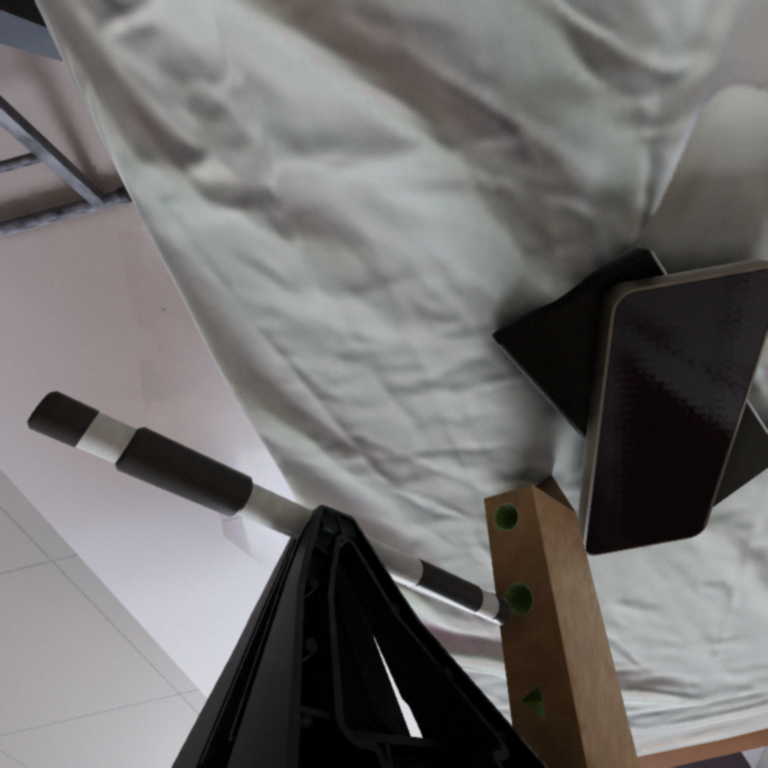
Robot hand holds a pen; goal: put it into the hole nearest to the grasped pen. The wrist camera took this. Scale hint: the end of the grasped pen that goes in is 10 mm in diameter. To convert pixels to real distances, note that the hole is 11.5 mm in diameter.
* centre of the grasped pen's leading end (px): (501, 611)
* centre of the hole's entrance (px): (518, 598)
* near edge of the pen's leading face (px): (512, 614)
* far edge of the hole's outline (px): (506, 595)
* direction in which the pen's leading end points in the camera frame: [0.75, 0.51, 0.43]
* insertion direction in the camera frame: [0.68, 0.44, 0.59]
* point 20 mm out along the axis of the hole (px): (492, 590)
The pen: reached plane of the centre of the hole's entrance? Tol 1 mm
no
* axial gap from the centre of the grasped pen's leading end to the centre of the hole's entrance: 11.4 mm
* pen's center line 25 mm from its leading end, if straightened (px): (464, 602)
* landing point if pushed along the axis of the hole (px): (516, 615)
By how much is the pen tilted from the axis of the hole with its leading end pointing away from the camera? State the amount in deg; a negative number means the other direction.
-9
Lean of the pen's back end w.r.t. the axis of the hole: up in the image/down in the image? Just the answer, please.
up
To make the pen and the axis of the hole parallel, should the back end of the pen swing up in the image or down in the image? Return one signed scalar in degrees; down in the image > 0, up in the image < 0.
6
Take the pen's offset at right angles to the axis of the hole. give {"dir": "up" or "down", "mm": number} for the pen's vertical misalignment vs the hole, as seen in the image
{"dir": "down", "mm": 6.3}
